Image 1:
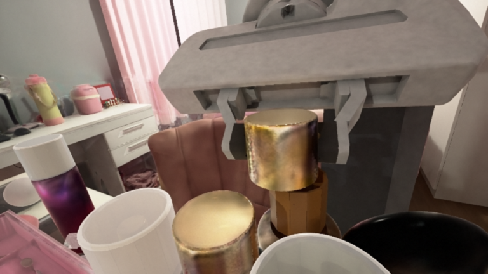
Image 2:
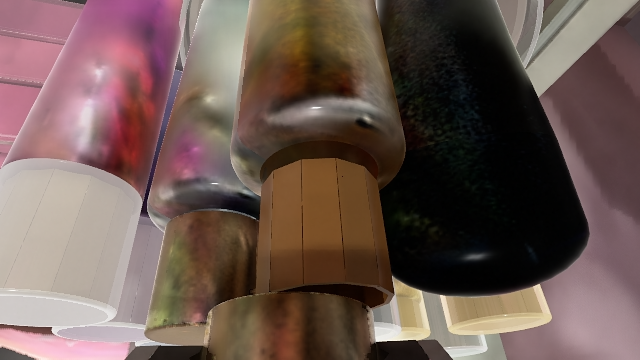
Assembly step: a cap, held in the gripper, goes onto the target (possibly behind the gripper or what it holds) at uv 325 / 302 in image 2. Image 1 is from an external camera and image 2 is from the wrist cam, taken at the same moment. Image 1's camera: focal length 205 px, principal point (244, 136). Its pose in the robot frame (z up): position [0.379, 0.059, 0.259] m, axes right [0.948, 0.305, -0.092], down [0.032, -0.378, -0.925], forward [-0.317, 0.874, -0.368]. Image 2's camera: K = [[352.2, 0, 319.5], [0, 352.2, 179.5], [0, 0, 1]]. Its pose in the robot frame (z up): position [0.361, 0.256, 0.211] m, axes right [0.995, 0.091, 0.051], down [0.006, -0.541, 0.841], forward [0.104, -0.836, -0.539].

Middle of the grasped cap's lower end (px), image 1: (282, 172)
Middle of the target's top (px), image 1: (297, 175)
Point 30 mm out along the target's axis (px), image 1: (297, 128)
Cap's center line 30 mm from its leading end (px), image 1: (280, 123)
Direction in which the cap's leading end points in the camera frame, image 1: [0.10, 0.94, 0.32]
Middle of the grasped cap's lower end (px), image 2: (291, 317)
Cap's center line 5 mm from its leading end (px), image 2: (291, 339)
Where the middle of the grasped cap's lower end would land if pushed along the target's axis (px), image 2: (291, 306)
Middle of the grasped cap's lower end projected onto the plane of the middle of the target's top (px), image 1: (282, 176)

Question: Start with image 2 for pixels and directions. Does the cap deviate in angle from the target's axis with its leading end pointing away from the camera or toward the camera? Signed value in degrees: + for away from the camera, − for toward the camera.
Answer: +3

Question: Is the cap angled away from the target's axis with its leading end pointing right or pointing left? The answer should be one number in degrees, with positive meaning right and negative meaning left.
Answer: +1

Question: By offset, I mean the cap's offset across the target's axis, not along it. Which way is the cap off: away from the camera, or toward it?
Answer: away

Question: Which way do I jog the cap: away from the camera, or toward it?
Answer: toward
